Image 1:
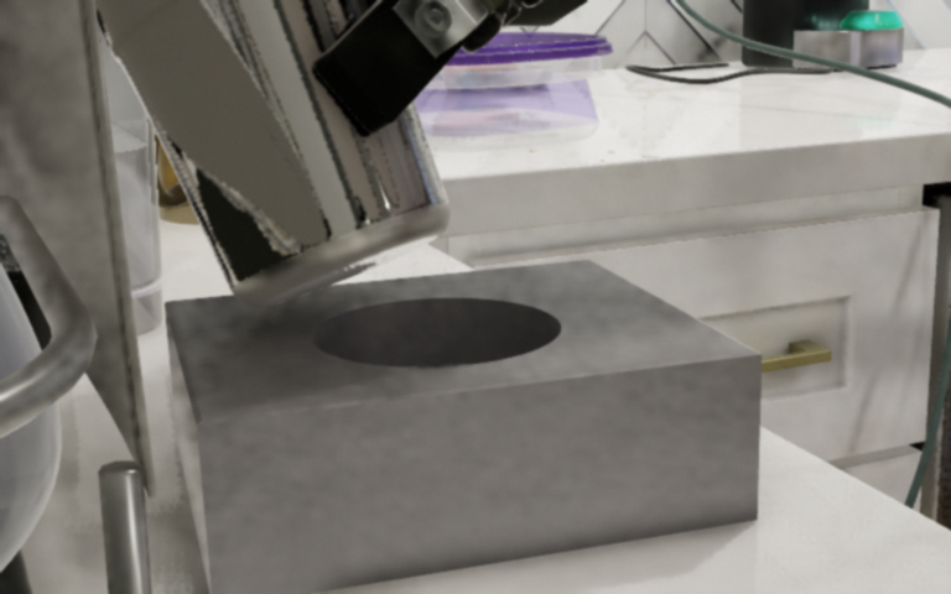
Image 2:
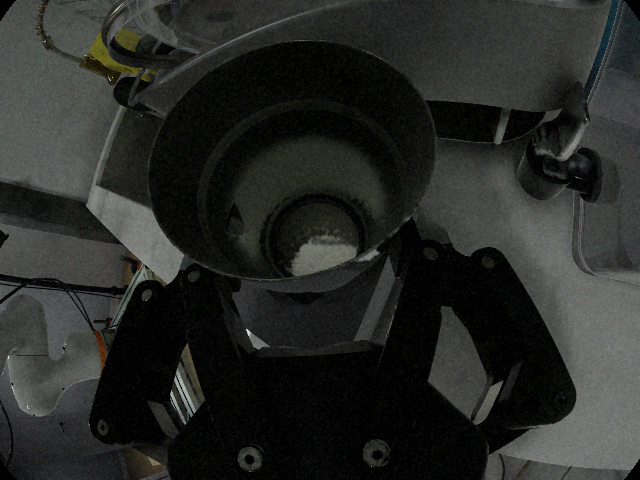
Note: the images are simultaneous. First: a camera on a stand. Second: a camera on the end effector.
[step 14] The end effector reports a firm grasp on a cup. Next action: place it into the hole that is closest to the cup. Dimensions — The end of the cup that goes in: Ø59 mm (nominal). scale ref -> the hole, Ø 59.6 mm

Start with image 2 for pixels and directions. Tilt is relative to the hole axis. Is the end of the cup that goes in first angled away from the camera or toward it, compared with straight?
away

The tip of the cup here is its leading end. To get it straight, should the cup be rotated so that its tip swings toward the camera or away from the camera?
Toward the camera

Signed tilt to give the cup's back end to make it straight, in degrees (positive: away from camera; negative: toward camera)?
+22°

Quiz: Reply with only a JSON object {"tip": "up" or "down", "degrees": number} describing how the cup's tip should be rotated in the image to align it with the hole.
{"tip": "up", "degrees": 12}

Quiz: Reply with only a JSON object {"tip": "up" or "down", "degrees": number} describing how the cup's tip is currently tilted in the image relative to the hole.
{"tip": "down", "degrees": 12}

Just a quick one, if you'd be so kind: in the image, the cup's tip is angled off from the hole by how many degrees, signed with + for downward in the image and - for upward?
+12°

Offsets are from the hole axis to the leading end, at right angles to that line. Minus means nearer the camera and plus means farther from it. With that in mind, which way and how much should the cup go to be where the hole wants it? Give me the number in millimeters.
+21 mm

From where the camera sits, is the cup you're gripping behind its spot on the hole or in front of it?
In front

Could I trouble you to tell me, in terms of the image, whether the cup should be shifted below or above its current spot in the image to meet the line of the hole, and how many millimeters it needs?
Below, 13 mm

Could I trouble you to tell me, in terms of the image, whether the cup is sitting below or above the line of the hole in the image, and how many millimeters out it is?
Above, 13 mm
